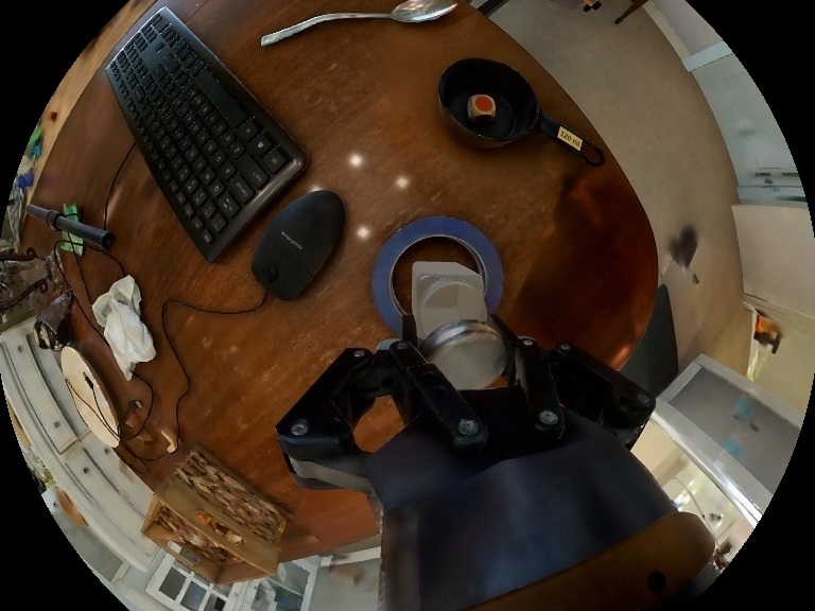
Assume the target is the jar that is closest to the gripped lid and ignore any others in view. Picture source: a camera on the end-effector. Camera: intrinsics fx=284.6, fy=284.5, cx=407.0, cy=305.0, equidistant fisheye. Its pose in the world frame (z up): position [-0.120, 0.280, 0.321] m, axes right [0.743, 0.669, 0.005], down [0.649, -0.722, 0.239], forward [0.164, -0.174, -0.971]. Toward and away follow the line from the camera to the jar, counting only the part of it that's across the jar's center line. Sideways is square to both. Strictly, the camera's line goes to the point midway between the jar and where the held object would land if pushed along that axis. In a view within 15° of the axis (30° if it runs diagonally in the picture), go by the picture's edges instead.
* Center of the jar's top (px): (455, 317)
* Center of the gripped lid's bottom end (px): (460, 354)
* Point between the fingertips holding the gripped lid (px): (450, 327)
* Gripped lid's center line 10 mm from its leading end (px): (464, 368)
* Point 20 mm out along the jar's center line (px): (462, 329)
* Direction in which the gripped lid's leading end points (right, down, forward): [-0.07, -0.56, 0.83]
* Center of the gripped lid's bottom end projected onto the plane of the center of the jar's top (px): (456, 343)
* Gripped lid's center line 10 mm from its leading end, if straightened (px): (464, 362)
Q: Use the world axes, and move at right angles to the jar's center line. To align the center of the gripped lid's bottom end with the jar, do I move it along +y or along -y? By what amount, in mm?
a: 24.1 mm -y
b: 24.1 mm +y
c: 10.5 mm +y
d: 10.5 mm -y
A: c
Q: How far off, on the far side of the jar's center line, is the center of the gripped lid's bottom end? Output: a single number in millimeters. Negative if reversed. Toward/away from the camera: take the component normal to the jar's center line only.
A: +14.0
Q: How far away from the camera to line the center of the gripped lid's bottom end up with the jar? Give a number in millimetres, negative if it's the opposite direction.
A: -14.0
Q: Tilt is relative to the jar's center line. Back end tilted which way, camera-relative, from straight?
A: Away from the camera.
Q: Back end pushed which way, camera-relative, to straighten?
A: Toward the camera.
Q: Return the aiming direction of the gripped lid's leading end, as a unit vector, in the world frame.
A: [-0.28, 0.21, -0.94]
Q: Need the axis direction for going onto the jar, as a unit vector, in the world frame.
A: [0.00, 0.00, -1.00]
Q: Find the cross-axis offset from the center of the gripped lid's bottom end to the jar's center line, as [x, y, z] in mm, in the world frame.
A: [-11.1, 10.5, 0.0]
